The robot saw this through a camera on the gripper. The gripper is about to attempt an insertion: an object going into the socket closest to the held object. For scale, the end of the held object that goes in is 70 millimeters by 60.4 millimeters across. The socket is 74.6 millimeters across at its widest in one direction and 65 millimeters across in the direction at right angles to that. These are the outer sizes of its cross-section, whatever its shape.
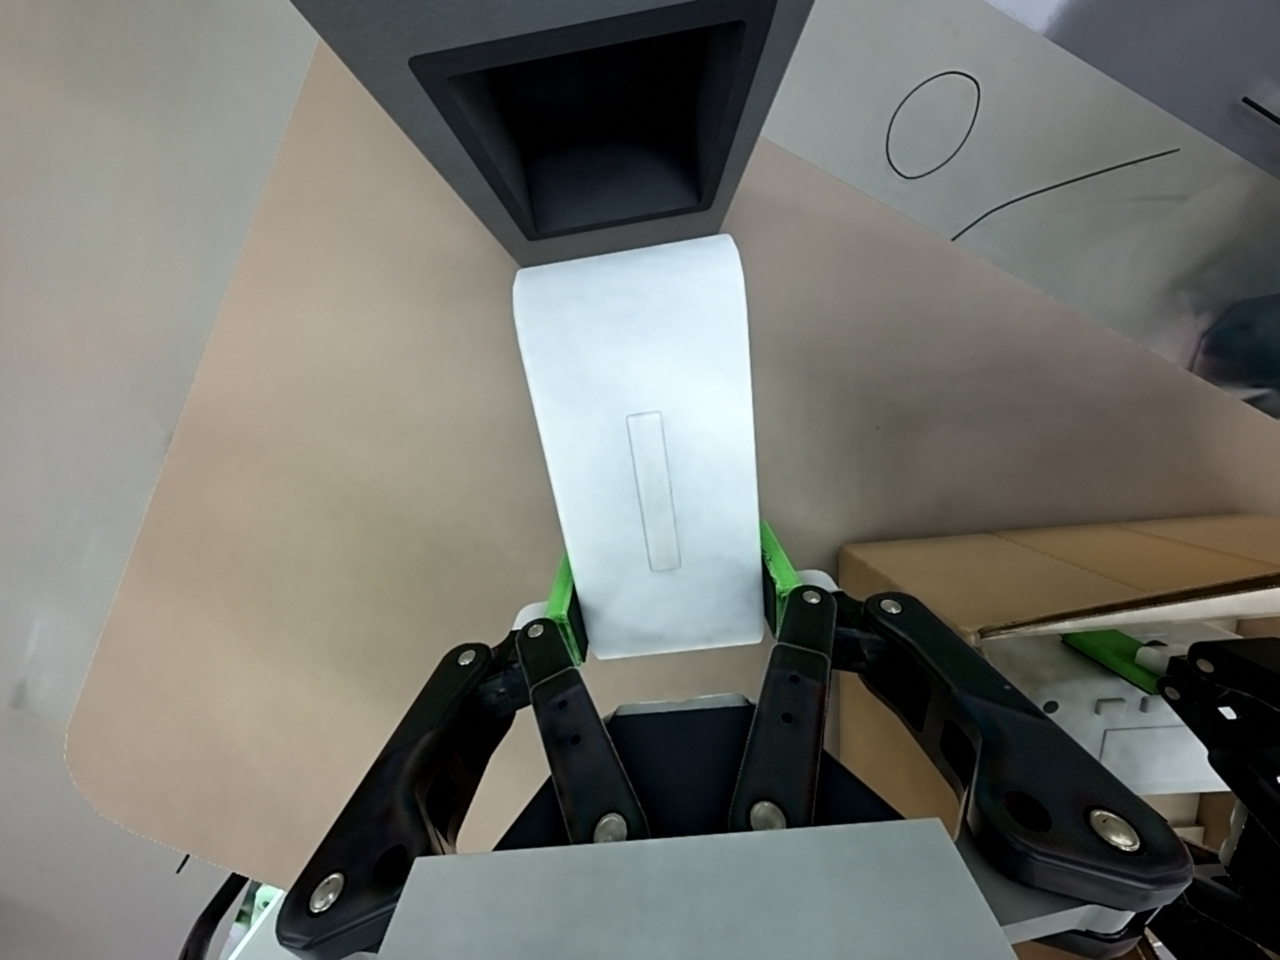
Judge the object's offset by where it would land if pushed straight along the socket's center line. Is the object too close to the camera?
No.
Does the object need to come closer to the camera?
Yes.
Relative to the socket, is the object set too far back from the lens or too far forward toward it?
Too far back from the lens, 5.1 mm.
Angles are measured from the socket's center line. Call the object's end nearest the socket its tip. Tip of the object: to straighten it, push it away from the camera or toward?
Away
